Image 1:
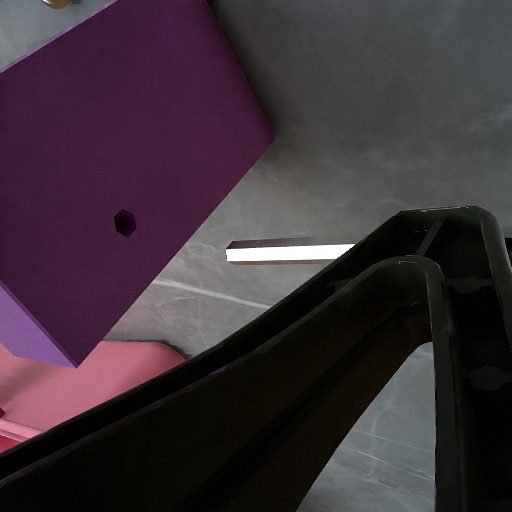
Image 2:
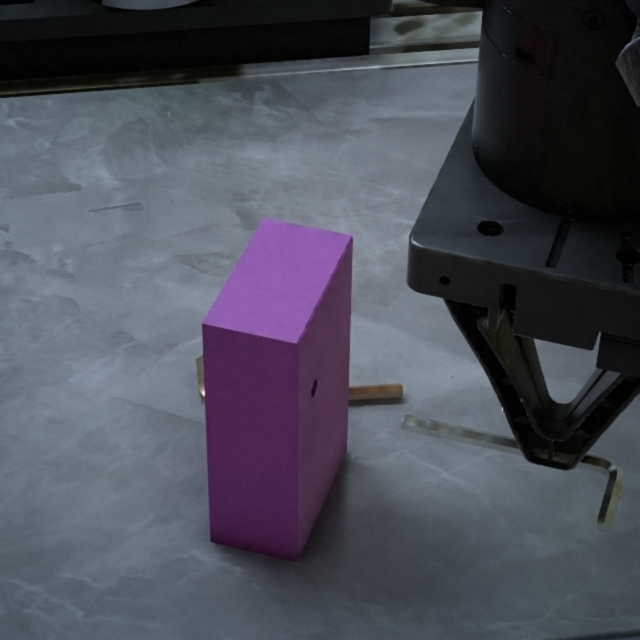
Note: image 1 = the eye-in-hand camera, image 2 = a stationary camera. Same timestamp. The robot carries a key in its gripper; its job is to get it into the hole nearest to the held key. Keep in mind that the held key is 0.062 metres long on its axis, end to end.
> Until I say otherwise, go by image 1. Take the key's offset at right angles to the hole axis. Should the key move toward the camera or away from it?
toward
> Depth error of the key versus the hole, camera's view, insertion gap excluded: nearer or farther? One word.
farther
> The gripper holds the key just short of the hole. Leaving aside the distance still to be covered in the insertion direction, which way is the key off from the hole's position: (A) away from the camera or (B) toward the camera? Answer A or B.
A
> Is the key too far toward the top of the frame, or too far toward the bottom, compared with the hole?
Too far toward the bottom
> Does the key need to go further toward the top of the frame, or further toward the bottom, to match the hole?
Further toward the top
